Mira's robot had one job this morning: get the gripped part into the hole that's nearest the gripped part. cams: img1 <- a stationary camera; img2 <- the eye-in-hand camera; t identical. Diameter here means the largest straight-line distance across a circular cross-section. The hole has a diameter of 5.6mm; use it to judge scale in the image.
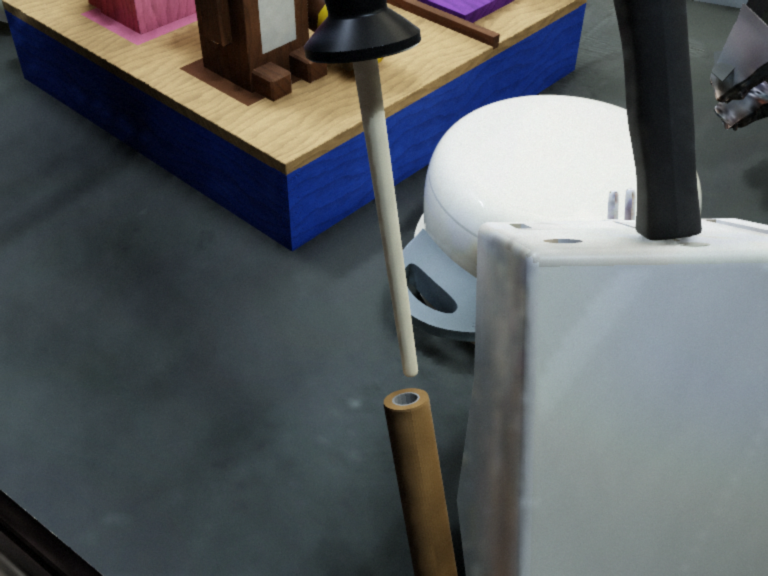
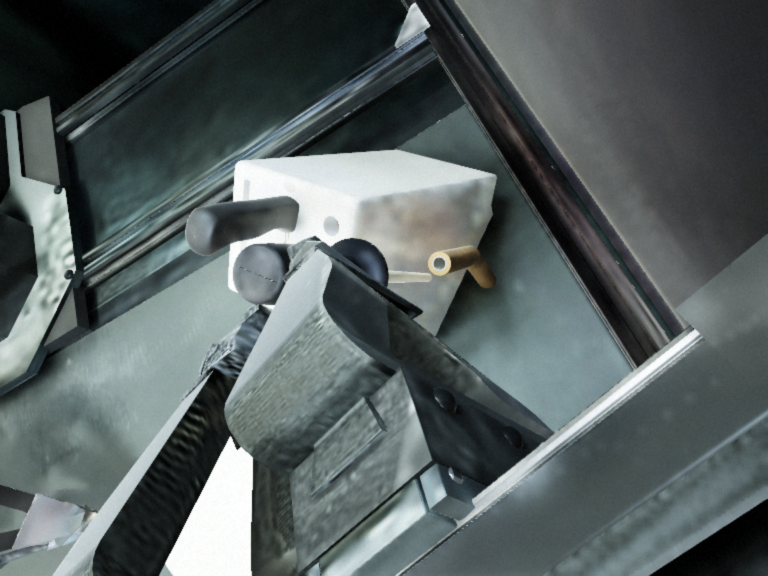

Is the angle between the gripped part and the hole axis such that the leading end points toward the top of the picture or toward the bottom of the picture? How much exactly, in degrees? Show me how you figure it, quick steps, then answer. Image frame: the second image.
Leading end at [428, 277]
50 mm back along its center line: [387, 276]
If it were straight, that would be at [385, 291]
The difference has a component of 13.5 px toward the top of the picture
At about 2.75 px/mm, that's 13.5 / 2.75 = 4.9 mm
Its tail end leans asin(4.9 / 50) = 6° that way, so its leading end points toward the bottom of the picture
Answer: down, 6°
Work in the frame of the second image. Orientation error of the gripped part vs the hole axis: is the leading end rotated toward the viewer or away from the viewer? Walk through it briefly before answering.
Leading end at [428, 277]
50 mm back along its center line: [387, 276]
If it were straight, that would be at [385, 291]
The difference has a component of 5.5 px toward the viewer
At about 2.52 px/mm, that's 5.5 / 2.52 = 2.2 mm
Its tail end leans asin(2.2 / 50) = 3° that way, so its leading end points away from the viewer
Answer: away
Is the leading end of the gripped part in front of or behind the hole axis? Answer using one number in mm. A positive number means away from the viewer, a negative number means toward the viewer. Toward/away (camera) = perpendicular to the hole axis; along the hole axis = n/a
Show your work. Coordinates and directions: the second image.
The second image: leading end at [428, 277], hole at [439, 263]
The first image: leading end at [411, 374], hole at [405, 398]
Let g be the gap along the axis, d the offset away from the second image's camera, and s the offset downward in the second image
s ≈ 4.7 mm
In the second image it looks 6.0 mm out along the axis: 0.31 g + 0.95 d - 0.03 s = 6.0
In the first image it looks 5.5 mm out along the axis: 0.89 g + 0.24 d + 0.38 s = 5.5
Solving: g = 2.7 mm, d = 5.6 mm
Answer: 5.6
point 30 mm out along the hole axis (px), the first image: [385, 279]
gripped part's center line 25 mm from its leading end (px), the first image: [397, 282]
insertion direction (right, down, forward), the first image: [0.16, 0.93, 0.34]
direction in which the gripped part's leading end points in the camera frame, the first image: [0.14, 0.89, 0.43]
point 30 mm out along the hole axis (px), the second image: [416, 269]
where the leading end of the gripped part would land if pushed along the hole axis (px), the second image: [430, 277]
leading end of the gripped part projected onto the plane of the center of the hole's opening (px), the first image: [412, 384]
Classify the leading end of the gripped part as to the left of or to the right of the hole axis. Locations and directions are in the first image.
right
